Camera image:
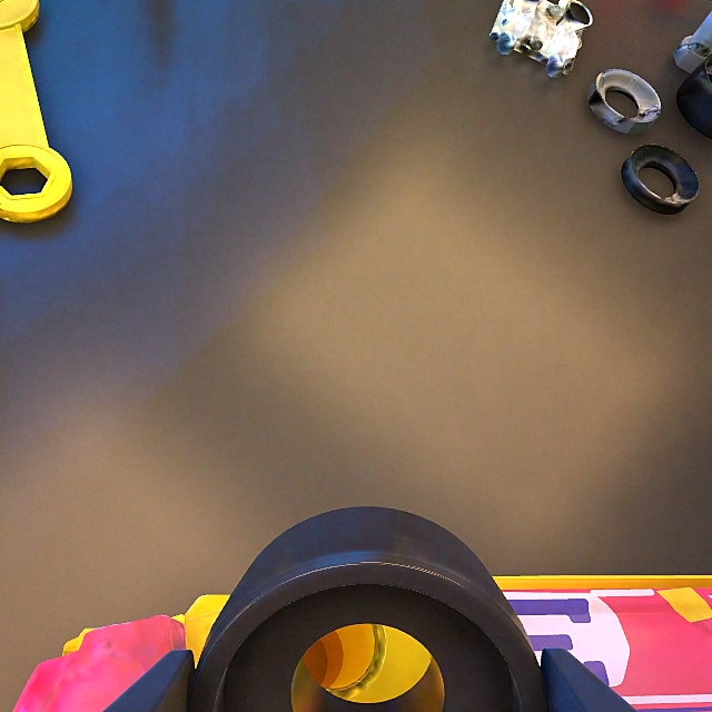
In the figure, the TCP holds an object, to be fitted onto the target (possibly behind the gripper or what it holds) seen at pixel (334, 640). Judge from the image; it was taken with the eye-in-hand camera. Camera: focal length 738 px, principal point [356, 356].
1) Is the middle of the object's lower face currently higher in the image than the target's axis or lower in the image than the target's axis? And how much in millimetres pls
2.1 mm lower

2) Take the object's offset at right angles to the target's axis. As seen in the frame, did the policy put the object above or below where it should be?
Below

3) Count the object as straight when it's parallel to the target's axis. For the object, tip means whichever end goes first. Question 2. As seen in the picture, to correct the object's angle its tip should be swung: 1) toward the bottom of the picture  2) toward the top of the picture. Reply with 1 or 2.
1

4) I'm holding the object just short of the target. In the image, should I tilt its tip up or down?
Down
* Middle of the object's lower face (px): [367, 639]
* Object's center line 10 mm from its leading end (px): [367, 675]

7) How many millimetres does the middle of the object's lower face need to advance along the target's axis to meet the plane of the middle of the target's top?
Hard to tell when looking along the axis: about 18 to 33 mm. A look from the side would help.
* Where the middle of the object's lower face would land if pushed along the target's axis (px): [337, 652]
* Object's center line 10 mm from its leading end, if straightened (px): [384, 631]
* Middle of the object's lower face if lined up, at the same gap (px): [363, 625]
